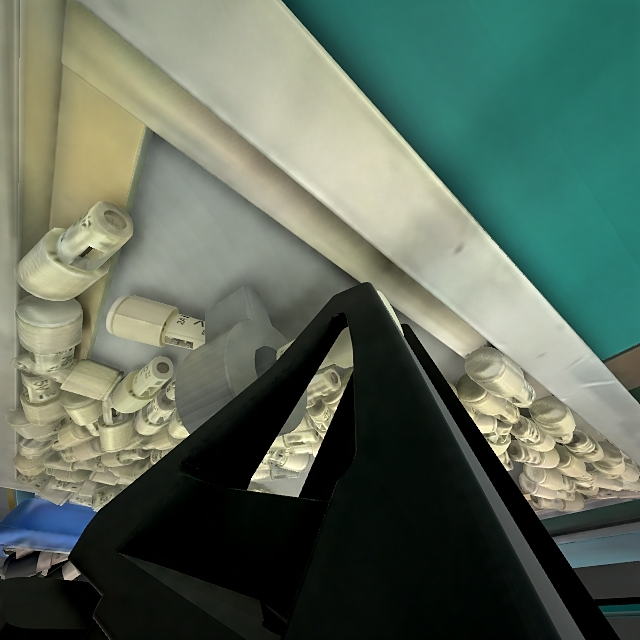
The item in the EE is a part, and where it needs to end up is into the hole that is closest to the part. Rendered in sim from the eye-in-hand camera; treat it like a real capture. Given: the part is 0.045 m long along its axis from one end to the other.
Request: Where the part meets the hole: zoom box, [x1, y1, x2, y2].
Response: [230, 240, 450, 460]
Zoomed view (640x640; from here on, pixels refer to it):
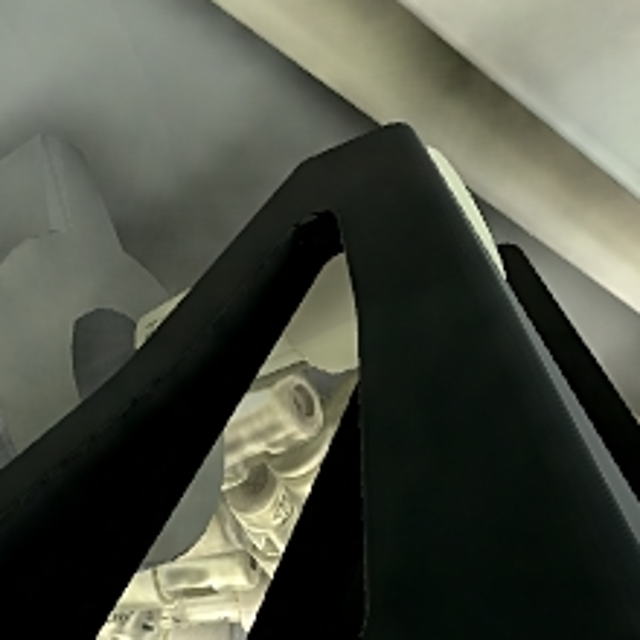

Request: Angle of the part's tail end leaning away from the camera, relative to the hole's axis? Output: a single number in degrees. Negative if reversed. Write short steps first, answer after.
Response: Leading end at (164, 365)
30 mm back along its center line: (355, 273)
If it were straight, that would be at (359, 271)
The difference has a component of 3.9 px closer to the camera
At about 2.25 px/mm, that's 3.9 / 2.25 = 1.7 mm
Its tail end leans asin(1.7 / 30) = 3° that way, so its leading end points farther from the camera
=> -3

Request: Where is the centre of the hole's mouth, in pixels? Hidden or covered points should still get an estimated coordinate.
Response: (126, 382)

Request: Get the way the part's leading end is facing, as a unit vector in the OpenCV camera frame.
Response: [-0.80, 0.44, 0.41]

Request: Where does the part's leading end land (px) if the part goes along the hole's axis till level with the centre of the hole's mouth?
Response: (128, 382)
